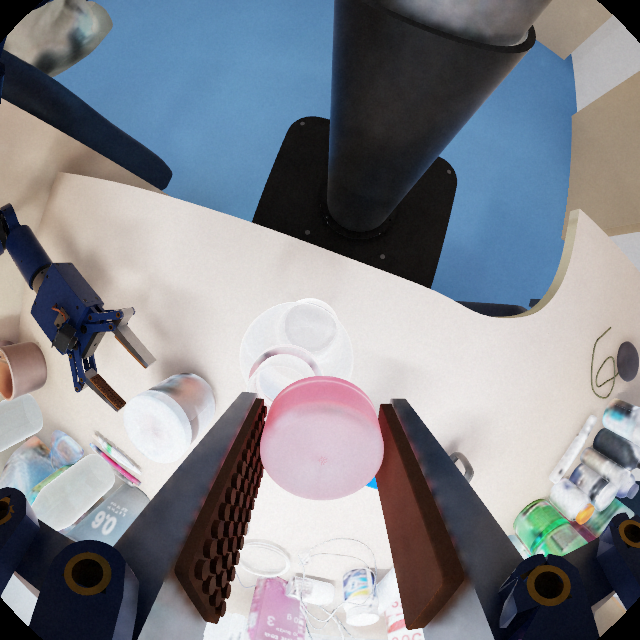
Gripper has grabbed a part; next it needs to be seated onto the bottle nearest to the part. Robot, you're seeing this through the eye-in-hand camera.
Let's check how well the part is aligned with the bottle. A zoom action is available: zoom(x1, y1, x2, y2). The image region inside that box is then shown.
zoom(190, 280, 460, 550)
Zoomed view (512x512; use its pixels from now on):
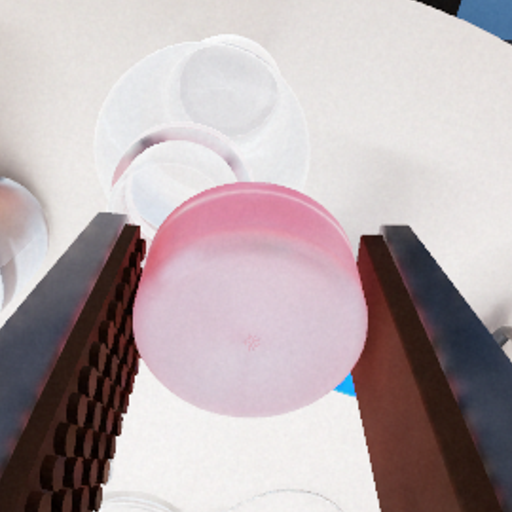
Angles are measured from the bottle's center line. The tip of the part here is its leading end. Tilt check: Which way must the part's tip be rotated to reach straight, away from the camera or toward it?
The tip must be rotated 4° away from the camera.
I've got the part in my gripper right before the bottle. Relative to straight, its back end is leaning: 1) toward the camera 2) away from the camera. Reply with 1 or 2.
2
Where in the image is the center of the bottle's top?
(170, 221)
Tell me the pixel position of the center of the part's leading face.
(250, 276)
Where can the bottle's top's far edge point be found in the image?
(159, 280)
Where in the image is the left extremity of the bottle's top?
(106, 205)
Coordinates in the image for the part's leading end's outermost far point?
(229, 355)
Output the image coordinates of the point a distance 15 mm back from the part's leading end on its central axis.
(249, 333)
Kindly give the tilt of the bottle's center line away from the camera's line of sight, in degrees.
22°
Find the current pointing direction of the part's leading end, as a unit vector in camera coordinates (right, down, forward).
[0.01, -0.16, 0.99]
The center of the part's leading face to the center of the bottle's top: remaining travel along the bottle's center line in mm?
24 mm
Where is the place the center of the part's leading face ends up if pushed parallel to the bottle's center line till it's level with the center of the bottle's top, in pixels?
(251, 223)
